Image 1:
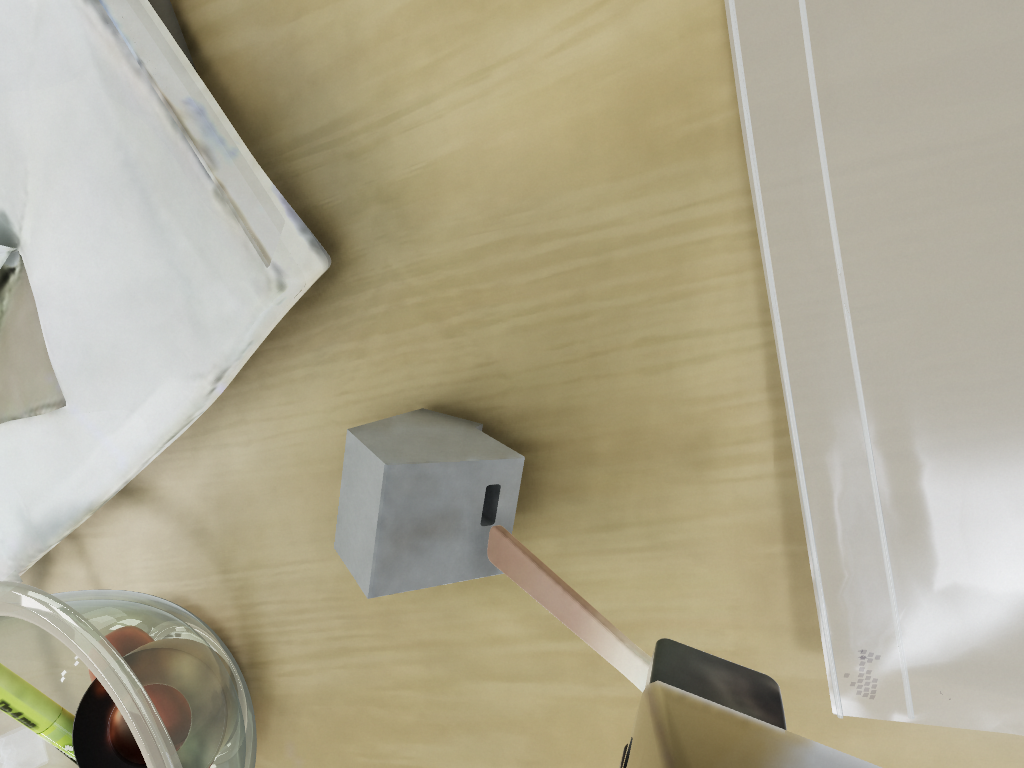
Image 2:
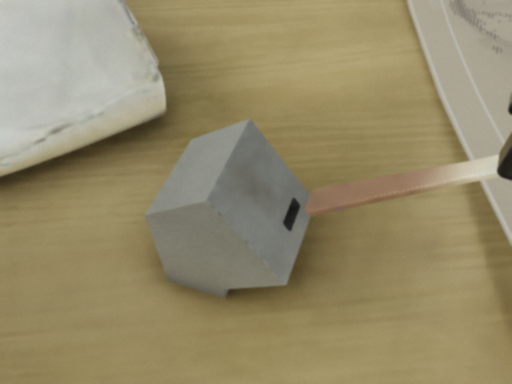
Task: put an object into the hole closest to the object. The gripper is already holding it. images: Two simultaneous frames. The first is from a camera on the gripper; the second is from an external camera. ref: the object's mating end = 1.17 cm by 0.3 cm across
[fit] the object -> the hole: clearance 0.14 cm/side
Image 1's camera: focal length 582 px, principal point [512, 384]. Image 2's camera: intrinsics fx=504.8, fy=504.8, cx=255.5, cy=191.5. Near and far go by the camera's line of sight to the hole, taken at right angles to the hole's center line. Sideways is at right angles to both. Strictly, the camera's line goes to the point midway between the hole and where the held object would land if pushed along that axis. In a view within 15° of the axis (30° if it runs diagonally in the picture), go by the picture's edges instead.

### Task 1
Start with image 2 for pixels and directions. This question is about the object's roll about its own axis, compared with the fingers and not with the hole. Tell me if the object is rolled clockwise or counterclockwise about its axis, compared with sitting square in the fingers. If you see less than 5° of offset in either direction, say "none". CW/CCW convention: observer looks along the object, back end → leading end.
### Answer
none

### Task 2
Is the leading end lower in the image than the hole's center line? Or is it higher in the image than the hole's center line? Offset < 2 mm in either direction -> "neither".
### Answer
Higher

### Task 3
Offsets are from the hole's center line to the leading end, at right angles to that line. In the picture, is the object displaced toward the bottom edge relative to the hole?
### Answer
No

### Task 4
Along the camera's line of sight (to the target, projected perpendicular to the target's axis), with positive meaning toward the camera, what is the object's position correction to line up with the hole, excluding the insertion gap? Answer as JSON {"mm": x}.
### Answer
{"mm": -8.5}

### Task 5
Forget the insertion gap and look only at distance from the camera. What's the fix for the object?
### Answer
Move it away from the camera.

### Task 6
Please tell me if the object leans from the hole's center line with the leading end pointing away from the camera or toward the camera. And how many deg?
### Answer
0°
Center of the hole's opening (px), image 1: [490, 505]
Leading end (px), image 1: [491, 539]
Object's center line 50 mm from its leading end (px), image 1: [602, 636]
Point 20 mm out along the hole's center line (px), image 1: [525, 531]
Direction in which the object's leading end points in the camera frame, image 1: [-0.54, -0.23, 0.81]
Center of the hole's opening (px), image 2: [291, 214]
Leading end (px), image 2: [308, 203]
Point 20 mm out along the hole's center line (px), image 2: [334, 206]
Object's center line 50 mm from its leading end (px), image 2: [441, 176]
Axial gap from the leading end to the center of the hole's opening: 14.7 mm
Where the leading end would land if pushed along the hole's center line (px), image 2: [277, 209]
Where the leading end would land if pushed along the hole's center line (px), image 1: [467, 519]

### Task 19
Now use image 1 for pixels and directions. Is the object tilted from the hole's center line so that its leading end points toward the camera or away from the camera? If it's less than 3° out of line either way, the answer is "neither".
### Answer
neither
